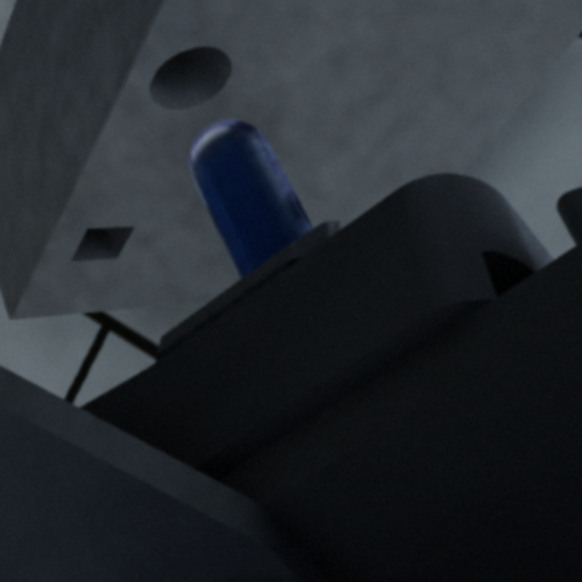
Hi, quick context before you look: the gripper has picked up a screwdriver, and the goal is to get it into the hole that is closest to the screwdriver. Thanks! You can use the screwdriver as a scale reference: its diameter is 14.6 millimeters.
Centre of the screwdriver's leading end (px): x=218, y=135
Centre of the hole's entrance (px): x=191, y=79
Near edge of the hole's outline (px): x=178, y=53
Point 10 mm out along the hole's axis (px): x=210, y=118
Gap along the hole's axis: 15.7 mm
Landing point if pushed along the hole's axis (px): x=187, y=72
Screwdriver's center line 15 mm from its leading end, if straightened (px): x=250, y=201

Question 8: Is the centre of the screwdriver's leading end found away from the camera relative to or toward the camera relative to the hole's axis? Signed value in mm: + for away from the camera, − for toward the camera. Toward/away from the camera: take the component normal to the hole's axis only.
-2.1

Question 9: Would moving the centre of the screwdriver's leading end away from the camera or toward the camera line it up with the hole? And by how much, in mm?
2.1 mm away

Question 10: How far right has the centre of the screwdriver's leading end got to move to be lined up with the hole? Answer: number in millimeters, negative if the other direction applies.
0.1
